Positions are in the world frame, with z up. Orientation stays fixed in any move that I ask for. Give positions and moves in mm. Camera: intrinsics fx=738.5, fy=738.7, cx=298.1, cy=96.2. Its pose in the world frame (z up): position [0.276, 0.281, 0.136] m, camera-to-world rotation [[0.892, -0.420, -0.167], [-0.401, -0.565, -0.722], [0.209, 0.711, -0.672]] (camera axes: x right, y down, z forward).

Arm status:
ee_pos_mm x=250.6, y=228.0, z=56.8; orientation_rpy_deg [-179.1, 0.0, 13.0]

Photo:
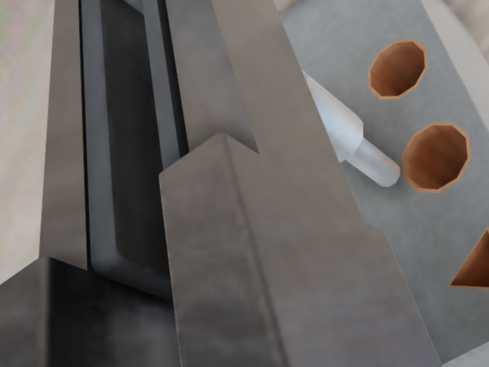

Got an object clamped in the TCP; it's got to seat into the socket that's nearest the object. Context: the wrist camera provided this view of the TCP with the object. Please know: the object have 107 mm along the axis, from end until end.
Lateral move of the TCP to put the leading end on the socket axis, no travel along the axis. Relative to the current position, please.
x=6.8, y=1.6, z=-3.0
